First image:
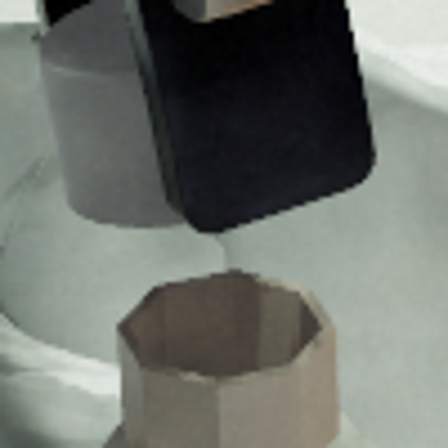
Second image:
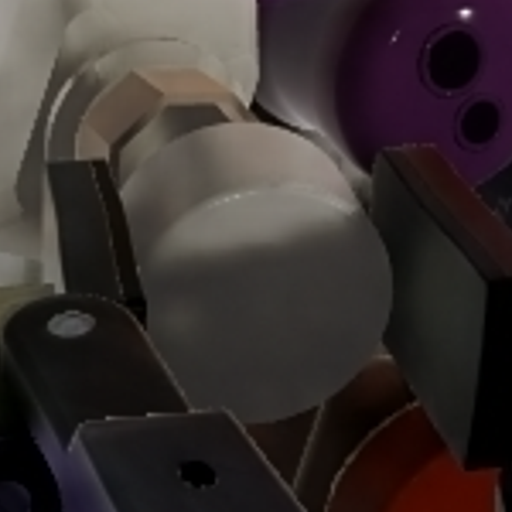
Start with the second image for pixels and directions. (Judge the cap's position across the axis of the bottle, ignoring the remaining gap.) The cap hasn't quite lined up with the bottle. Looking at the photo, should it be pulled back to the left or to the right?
It should be pulled back to the right.
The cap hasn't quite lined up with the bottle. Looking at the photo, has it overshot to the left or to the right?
It has overshot to the left.
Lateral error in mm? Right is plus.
-2 mm
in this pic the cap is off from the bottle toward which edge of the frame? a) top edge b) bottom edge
b
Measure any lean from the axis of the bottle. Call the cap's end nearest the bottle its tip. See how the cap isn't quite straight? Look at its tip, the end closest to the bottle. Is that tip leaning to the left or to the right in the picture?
Right
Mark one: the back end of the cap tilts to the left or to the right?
left
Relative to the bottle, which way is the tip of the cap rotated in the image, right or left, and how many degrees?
Right, 9.7 degrees
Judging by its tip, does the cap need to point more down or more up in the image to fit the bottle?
down
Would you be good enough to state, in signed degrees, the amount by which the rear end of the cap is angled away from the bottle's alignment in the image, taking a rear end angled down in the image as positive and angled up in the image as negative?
+4.6°
